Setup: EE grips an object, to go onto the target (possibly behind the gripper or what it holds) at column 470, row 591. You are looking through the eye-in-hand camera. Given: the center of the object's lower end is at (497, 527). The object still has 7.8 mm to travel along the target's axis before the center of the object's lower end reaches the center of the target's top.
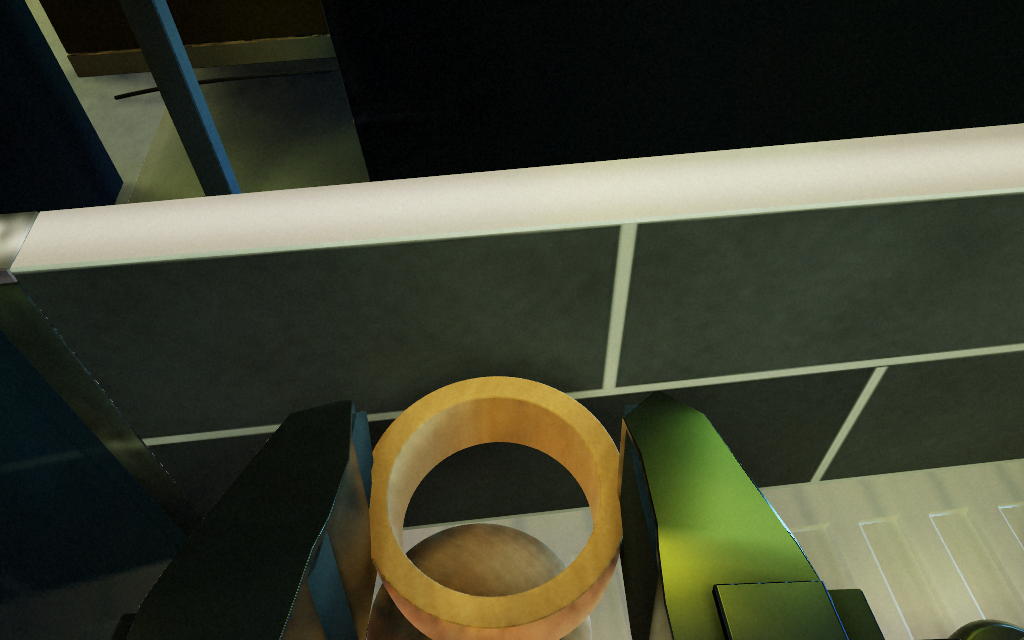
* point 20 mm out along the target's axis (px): (460, 541)
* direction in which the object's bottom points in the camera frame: [0.02, 0.62, 0.78]

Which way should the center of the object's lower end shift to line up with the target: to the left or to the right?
left
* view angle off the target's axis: 21.1°
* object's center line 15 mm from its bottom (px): (493, 488)

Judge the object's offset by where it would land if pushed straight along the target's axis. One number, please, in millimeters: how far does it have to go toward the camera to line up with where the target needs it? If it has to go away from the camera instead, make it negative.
+7 mm

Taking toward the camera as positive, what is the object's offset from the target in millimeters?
-7 mm

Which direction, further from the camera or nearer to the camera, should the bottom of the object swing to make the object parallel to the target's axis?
nearer

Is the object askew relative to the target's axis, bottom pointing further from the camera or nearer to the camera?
further
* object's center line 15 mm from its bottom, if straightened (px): (493, 483)
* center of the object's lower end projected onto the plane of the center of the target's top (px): (499, 546)
